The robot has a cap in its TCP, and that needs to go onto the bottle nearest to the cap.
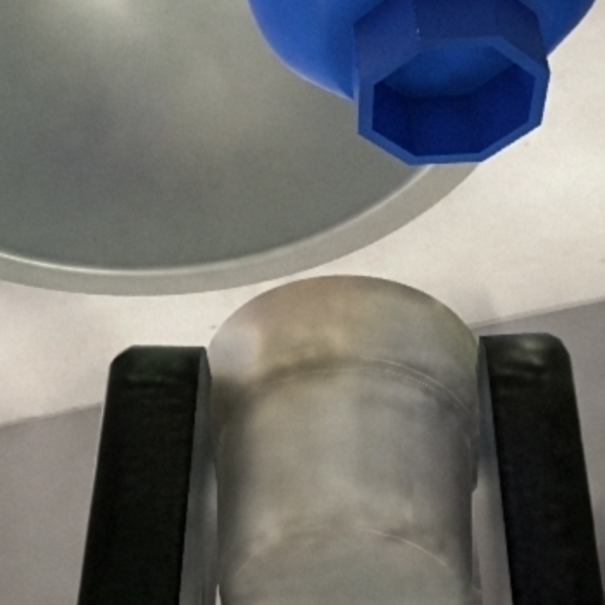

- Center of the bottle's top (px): (453, 104)
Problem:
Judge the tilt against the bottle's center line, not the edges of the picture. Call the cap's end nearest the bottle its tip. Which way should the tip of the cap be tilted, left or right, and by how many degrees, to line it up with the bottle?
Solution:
Left, 3 degrees
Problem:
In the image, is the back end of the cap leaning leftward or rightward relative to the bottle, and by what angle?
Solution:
Leftward, 3°
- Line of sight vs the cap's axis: 46 degrees
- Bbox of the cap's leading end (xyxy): [203, 270, 483, 465]
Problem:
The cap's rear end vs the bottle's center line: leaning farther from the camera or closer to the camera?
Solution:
Closer
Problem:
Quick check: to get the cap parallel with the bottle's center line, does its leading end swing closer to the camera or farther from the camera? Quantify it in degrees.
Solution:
Closer, 14 degrees
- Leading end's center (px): (343, 373)
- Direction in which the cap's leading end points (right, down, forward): [0.02, -0.58, 0.81]
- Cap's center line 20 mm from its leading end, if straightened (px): (364, 594)
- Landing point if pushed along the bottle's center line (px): (321, 150)
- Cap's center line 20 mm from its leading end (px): (343, 564)
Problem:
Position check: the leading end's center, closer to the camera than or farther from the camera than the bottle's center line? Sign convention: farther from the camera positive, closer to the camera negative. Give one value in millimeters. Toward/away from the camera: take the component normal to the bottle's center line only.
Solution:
4.2
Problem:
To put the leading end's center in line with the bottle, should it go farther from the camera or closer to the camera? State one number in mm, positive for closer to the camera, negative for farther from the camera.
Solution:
4.2
